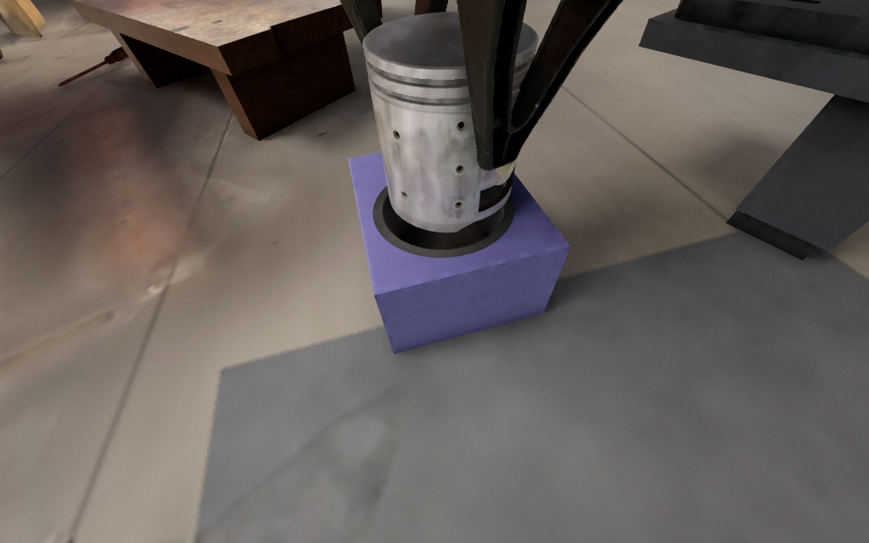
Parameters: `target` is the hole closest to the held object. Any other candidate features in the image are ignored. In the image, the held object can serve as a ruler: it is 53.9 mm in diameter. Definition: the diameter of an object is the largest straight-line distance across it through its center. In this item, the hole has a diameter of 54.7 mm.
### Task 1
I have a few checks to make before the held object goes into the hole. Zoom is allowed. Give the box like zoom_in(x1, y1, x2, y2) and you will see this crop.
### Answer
zoom_in(220, 0, 620, 400)
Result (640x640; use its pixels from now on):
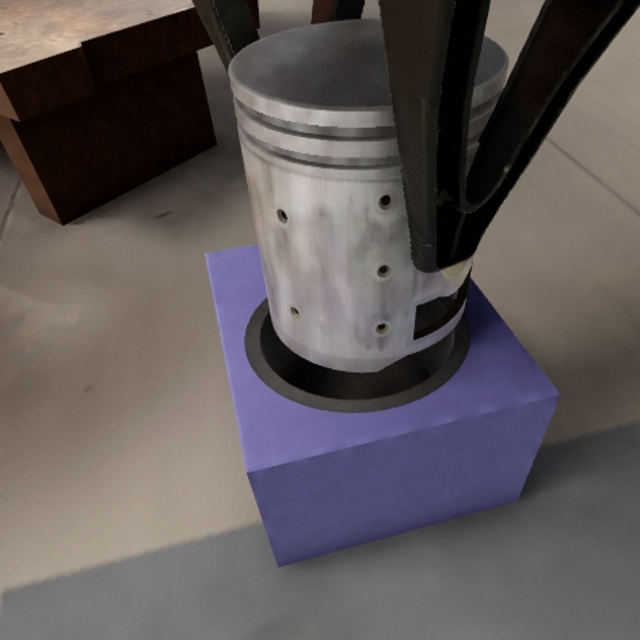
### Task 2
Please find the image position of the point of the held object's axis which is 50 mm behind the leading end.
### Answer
(366, 106)
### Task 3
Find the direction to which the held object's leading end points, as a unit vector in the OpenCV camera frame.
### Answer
[0.03, 0.63, 0.78]
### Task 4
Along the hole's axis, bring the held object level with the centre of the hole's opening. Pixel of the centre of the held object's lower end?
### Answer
(366, 316)
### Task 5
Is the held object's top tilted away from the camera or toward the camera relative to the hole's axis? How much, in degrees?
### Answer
0 degrees
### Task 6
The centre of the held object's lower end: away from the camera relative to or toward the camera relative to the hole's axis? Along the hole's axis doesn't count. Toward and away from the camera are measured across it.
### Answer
Away
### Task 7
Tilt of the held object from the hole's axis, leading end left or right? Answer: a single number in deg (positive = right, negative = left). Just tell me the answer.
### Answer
-1
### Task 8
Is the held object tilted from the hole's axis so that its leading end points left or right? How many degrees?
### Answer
Left, 1 degree
